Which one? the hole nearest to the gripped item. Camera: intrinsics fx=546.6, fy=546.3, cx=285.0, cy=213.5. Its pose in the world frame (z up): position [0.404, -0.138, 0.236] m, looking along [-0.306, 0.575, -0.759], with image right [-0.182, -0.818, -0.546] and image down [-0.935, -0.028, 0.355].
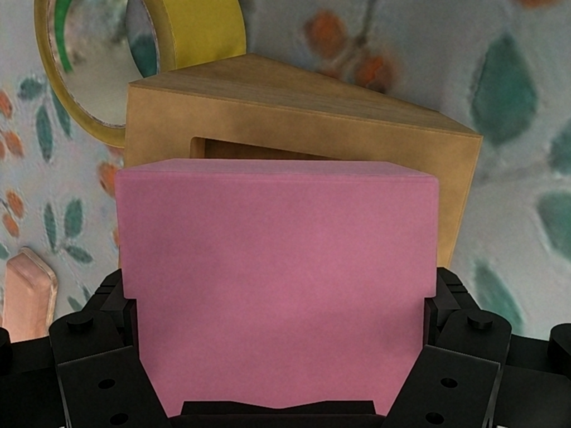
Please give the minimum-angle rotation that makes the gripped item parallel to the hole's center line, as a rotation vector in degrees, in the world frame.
[-2, -7, -5]

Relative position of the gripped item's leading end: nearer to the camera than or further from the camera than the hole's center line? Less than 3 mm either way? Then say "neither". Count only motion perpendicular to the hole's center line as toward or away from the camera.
neither

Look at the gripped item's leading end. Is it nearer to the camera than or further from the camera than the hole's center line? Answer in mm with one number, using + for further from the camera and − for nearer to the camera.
-1.1

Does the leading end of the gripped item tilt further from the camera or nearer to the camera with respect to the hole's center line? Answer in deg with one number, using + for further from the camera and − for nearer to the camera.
+9

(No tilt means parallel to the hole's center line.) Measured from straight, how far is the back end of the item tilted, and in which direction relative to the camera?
9°, toward the camera

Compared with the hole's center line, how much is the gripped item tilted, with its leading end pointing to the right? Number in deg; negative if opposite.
0

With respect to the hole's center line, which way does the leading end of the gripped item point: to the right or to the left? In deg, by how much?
0°

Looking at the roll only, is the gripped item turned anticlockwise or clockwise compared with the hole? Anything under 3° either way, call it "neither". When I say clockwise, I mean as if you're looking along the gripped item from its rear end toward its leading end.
Anticlockwise

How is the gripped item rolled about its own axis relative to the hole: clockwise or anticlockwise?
Anticlockwise

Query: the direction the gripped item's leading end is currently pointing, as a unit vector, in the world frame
[-0.15, 0.57, -0.81]
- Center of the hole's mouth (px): (284, 248)
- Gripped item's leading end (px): (281, 263)
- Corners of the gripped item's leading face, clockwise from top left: (171, 158), (394, 160), (386, 362), (176, 360)
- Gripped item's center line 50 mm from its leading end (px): (280, 316)
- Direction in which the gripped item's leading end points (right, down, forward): [0.00, -0.17, 0.99]
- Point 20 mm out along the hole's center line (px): (283, 271)
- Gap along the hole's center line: 16.2 mm
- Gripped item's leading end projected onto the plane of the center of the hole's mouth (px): (282, 245)
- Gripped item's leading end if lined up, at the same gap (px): (283, 266)
